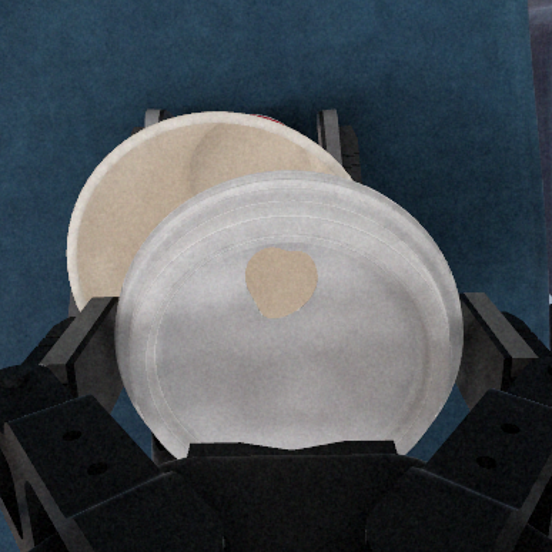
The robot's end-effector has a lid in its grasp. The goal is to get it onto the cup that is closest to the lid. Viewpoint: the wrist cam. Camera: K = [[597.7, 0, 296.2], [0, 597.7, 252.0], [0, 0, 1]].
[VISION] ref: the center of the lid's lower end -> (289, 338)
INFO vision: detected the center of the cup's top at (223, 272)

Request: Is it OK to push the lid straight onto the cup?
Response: Not yet. Move the lid 18.5 mm left and 10.2 mm to the near side. Then push it straight on.
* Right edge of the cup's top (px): (378, 293)
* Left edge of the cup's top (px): (63, 250)
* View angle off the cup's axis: 23°
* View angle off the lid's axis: 28°
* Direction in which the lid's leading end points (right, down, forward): [-0.02, -0.34, 0.94]
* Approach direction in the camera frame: [-0.01, -0.34, 0.94]
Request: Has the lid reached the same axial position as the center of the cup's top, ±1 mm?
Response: No
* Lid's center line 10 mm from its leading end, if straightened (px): (289, 359)
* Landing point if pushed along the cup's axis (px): (290, 318)
